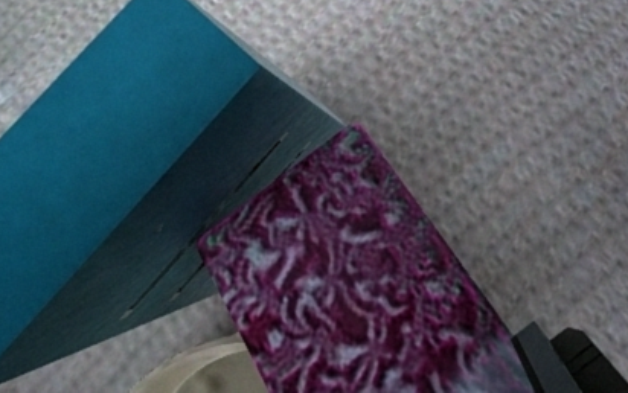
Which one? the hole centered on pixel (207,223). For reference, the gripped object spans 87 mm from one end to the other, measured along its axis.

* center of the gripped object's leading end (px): (275, 180)
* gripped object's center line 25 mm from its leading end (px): (322, 258)
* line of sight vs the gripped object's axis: 71°
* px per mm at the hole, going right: 4.0
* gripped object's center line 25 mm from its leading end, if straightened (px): (340, 243)
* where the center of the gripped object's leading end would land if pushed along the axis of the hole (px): (262, 166)
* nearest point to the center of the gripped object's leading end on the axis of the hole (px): (221, 237)
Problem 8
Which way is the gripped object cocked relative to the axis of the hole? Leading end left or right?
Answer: right
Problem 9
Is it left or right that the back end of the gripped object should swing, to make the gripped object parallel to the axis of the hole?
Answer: right
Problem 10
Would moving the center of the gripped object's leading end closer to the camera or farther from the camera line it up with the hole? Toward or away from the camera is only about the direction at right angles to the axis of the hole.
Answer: farther
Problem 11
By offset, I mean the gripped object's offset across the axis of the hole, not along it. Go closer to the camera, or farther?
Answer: Farther.
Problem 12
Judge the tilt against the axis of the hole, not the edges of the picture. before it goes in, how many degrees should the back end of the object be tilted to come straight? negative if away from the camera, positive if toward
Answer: -2°
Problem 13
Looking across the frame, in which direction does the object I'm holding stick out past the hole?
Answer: To the right.
